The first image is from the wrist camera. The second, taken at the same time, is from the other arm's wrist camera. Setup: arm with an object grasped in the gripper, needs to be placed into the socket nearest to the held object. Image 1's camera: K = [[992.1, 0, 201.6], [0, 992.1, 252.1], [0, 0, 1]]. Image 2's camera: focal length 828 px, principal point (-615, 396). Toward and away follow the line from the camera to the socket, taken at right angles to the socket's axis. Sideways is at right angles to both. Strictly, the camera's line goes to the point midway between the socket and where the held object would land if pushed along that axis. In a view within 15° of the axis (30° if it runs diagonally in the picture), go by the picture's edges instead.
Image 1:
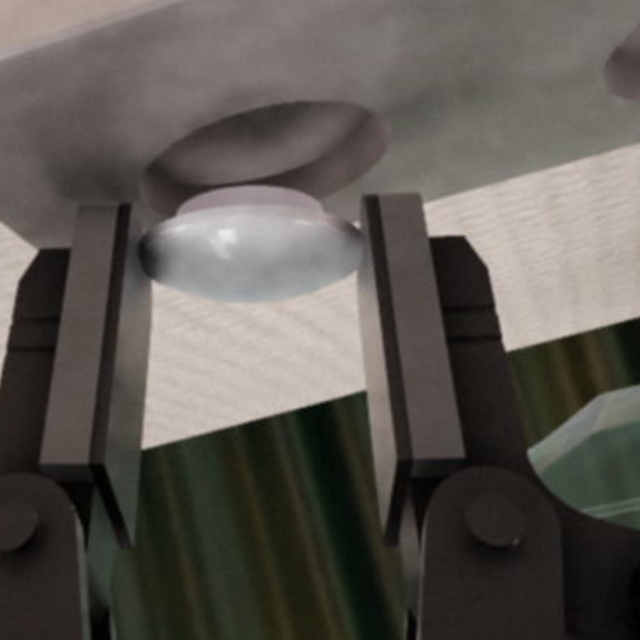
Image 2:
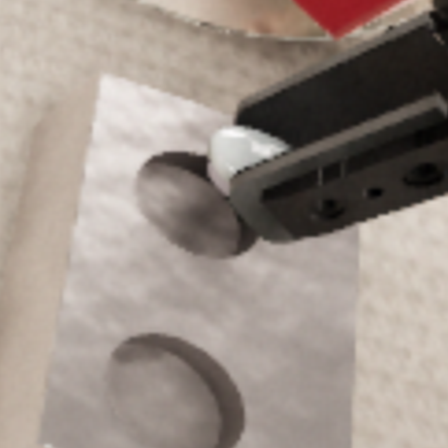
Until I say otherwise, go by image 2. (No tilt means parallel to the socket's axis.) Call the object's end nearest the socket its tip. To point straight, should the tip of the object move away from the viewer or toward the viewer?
away
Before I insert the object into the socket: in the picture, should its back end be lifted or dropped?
Dropped
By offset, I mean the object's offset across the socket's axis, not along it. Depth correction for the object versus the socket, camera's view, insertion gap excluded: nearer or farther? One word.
nearer
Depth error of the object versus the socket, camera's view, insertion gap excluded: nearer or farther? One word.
farther
